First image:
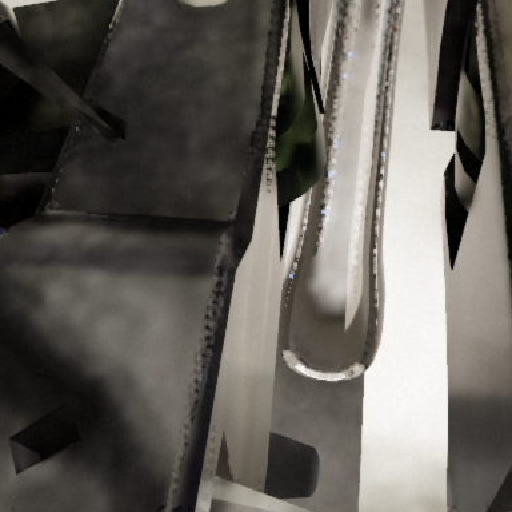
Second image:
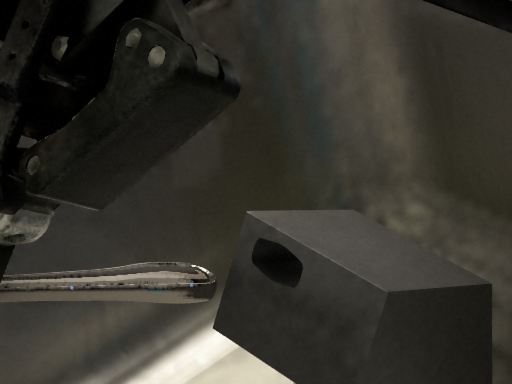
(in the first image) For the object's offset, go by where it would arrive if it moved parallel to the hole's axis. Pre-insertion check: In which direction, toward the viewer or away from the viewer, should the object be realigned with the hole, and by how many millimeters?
Toward the viewer, 10.5 mm
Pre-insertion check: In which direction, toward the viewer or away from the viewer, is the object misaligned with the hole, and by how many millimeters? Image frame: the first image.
Away from the viewer, 10.5 mm
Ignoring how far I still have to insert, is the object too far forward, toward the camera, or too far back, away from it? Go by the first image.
It's too far back.
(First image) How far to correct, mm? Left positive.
10.5 mm
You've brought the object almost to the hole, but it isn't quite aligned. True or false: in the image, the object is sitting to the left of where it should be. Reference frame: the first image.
False
